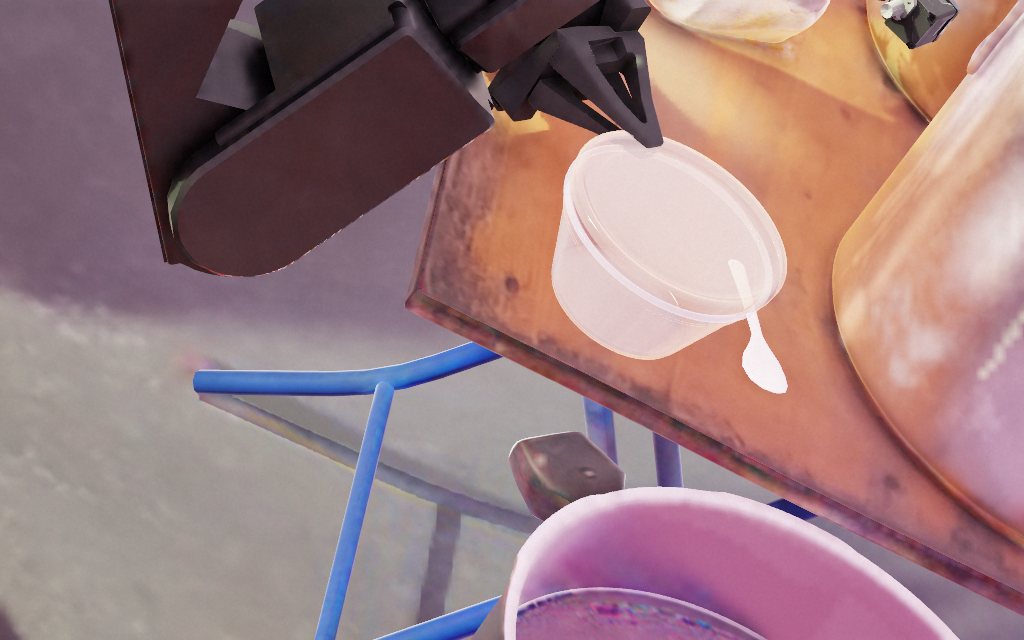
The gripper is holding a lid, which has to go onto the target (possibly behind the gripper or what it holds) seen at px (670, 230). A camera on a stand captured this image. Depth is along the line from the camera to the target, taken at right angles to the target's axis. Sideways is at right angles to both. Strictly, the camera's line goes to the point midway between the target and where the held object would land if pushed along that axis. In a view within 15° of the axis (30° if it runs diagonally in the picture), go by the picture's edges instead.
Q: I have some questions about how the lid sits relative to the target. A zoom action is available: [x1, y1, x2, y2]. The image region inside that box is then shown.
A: [490, 70, 850, 430]
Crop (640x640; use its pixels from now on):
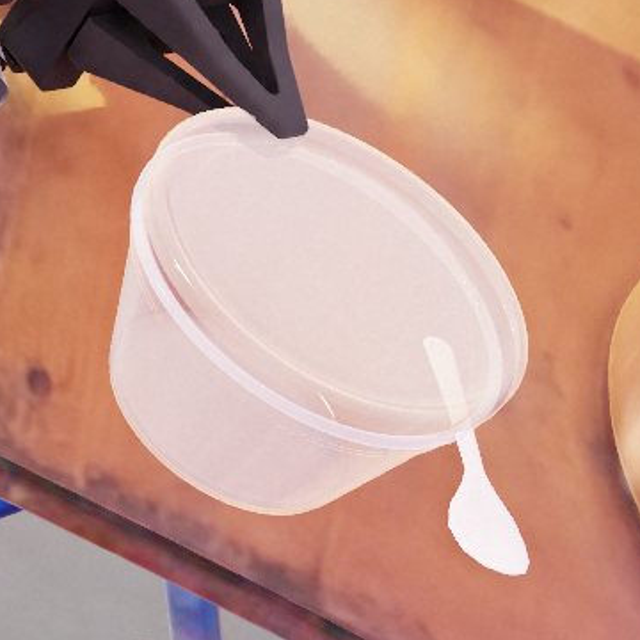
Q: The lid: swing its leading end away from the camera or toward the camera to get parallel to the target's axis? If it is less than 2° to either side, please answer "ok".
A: ok
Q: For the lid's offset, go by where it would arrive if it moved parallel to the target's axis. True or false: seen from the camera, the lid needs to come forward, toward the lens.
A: True
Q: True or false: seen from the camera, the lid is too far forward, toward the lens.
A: False
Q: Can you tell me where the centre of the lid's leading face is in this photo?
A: [330, 276]
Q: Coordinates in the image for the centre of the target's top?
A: [321, 284]
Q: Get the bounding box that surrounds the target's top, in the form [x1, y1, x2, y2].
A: [135, 131, 502, 442]
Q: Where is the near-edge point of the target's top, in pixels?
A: [250, 381]
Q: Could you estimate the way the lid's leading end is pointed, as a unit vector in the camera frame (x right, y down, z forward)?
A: [-0.46, 0.67, 0.59]
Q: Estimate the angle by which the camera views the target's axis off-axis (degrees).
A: 56°
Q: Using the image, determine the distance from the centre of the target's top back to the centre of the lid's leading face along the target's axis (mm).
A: 3.3 mm
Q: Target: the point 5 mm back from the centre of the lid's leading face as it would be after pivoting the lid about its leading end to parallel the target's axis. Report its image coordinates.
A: [338, 266]
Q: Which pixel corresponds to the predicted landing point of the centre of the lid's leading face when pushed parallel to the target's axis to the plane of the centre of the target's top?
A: [326, 283]
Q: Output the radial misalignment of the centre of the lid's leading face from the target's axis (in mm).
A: 2.4 mm
